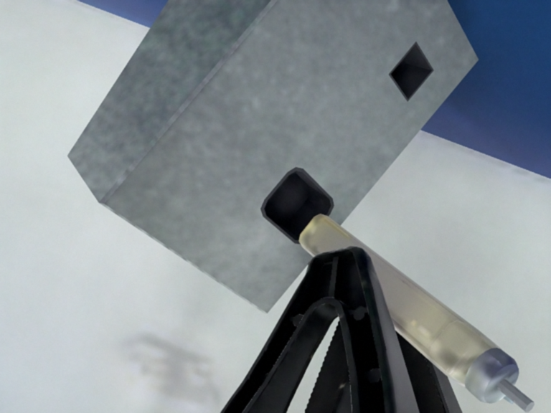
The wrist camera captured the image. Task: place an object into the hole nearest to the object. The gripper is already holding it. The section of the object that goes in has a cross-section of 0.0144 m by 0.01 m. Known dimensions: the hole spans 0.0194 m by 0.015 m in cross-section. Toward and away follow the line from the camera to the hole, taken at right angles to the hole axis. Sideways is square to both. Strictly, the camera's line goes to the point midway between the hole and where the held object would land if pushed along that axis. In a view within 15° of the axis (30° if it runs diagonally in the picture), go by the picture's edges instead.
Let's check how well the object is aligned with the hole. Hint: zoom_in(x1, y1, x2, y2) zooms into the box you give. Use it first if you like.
zoom_in(220, 133, 500, 413)
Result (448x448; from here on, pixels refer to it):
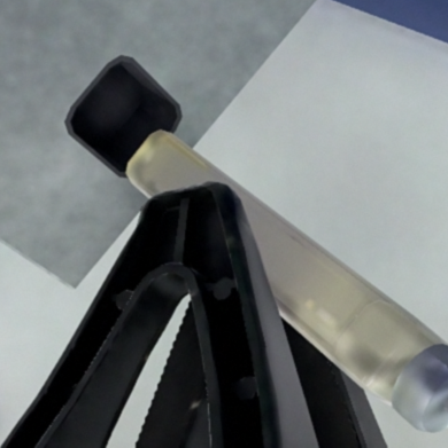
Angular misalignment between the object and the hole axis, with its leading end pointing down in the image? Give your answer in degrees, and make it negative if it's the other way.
-1
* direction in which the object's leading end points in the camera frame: [-0.47, -0.40, 0.79]
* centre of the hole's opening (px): (125, 118)
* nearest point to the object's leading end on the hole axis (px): (163, 146)
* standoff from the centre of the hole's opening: 11 mm
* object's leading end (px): (161, 164)
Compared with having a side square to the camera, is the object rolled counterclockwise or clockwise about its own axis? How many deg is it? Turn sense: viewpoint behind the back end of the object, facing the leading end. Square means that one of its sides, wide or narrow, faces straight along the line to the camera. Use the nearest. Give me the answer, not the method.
counterclockwise, 1°
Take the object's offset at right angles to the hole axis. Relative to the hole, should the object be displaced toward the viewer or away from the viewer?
Toward the viewer
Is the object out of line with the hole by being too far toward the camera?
No
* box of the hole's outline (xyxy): [63, 53, 183, 179]
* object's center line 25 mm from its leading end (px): (256, 243)
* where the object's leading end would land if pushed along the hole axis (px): (124, 137)
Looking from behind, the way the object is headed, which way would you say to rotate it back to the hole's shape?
Clockwise.
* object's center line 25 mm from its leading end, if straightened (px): (260, 240)
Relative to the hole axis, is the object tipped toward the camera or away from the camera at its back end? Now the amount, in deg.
toward, 1°
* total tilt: 2°
